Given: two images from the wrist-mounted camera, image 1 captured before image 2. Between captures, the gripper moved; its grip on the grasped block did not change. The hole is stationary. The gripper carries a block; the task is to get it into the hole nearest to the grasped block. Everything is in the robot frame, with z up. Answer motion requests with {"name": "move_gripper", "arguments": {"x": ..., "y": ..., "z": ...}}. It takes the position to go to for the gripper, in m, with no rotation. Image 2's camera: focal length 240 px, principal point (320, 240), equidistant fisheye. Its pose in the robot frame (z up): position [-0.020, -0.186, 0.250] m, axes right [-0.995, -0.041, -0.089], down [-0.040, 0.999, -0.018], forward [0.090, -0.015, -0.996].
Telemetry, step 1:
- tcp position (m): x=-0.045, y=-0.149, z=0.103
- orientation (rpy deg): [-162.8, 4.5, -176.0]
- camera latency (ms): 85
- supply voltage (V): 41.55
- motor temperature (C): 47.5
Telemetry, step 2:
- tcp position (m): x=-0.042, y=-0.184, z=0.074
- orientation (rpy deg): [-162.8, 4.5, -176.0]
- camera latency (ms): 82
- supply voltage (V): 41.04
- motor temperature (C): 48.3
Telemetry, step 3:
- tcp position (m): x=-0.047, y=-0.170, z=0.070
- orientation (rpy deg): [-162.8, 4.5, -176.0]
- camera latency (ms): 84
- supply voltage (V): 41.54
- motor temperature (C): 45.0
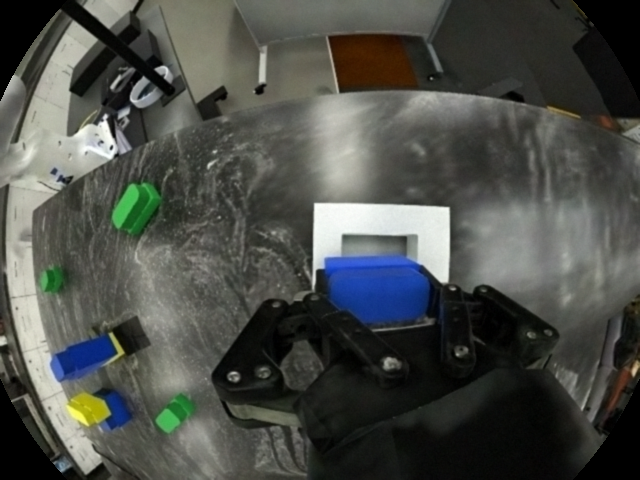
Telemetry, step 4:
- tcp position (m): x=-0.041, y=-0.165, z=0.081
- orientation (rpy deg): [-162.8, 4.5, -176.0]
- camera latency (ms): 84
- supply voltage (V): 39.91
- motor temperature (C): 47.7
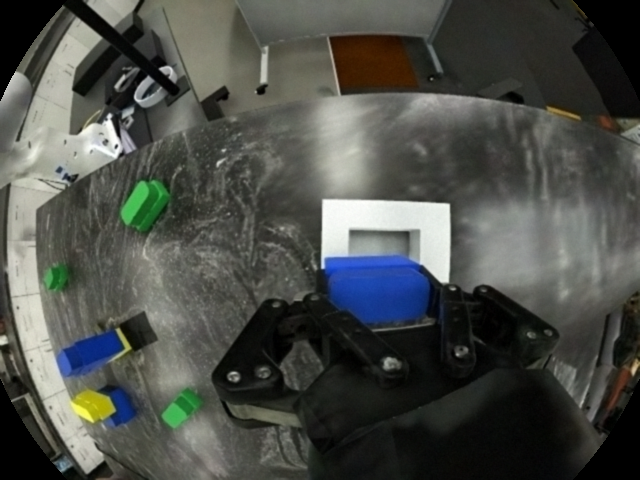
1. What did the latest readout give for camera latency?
84 ms
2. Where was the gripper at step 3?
x=-0.047, y=-0.170, z=0.070
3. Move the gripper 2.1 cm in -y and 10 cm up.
{"name": "move_gripper", "arguments": {"x": -0.041, "y": -0.186, "z": 0.181}}
